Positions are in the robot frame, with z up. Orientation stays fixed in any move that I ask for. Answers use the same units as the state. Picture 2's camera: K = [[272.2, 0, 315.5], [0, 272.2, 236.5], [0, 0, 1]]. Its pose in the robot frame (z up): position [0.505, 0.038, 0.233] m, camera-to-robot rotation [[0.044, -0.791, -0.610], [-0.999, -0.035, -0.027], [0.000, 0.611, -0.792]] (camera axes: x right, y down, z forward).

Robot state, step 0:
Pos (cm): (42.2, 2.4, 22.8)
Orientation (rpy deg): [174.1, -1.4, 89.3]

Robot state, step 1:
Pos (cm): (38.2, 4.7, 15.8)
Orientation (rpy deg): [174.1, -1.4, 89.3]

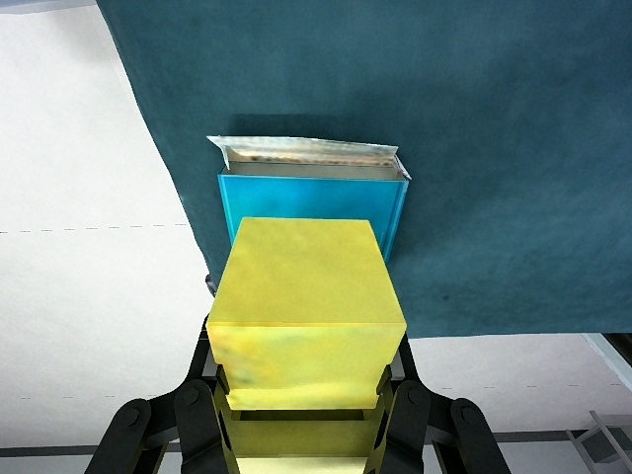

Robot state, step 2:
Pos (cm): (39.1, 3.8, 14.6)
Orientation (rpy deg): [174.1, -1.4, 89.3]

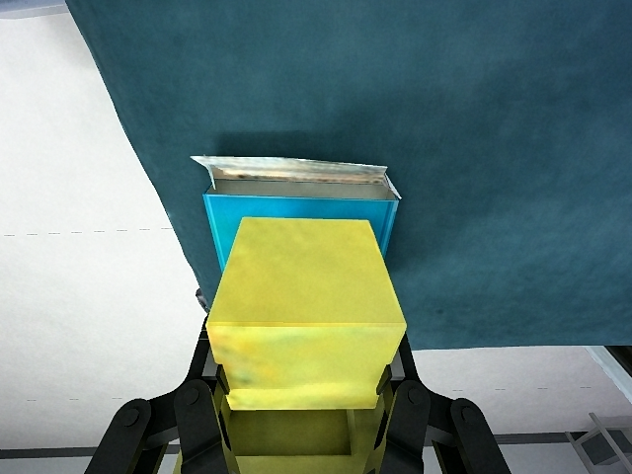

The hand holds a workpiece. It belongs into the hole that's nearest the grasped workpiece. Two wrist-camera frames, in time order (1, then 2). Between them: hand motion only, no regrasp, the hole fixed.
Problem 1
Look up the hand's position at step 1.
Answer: (38.2, 4.7, 15.8)
